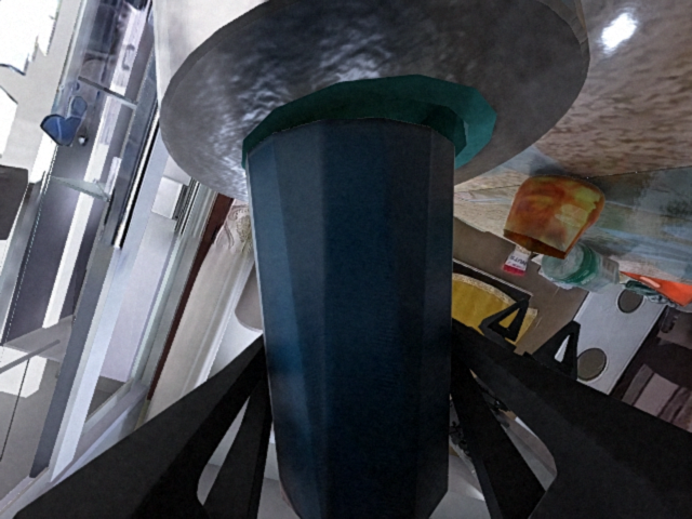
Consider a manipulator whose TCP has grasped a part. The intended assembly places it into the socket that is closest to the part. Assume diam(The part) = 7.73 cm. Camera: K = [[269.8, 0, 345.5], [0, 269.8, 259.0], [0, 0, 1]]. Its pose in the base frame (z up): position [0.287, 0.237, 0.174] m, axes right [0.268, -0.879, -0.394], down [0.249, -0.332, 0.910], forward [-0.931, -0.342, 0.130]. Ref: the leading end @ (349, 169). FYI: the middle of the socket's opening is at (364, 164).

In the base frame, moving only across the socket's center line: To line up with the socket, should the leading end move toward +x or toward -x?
-x

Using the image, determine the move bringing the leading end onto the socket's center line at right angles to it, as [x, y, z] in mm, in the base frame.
[-2.8, -7.4, -2.3]

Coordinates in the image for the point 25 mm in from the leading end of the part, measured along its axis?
(352, 232)

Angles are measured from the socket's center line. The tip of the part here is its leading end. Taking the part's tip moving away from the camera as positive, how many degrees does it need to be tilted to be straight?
3°

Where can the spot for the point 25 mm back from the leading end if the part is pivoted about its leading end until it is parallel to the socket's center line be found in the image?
(356, 231)

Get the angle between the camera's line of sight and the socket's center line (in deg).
67°

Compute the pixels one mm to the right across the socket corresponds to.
2.4

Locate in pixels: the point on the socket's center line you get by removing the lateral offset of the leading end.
(365, 172)

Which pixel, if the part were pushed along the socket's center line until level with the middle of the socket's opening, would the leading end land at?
(348, 160)

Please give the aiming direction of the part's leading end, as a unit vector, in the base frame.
[-0.28, 0.36, -0.89]

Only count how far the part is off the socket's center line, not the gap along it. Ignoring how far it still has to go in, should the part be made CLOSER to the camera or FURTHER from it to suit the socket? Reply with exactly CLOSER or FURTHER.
FURTHER

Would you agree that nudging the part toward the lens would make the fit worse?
Yes

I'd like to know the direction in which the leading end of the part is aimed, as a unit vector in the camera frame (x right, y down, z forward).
[-0.04, -1.00, 0.03]

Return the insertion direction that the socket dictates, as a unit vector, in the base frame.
[-0.35, 0.40, -0.85]

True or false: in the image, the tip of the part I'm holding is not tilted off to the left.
True

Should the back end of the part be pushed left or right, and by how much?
Right, 4°

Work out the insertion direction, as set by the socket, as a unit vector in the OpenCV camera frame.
[-0.11, -0.99, 0.08]

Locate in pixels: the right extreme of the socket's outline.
(463, 150)

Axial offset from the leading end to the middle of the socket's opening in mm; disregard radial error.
3.8 mm

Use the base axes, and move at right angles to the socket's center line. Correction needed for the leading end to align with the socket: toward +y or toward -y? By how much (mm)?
-y, 7.4 mm
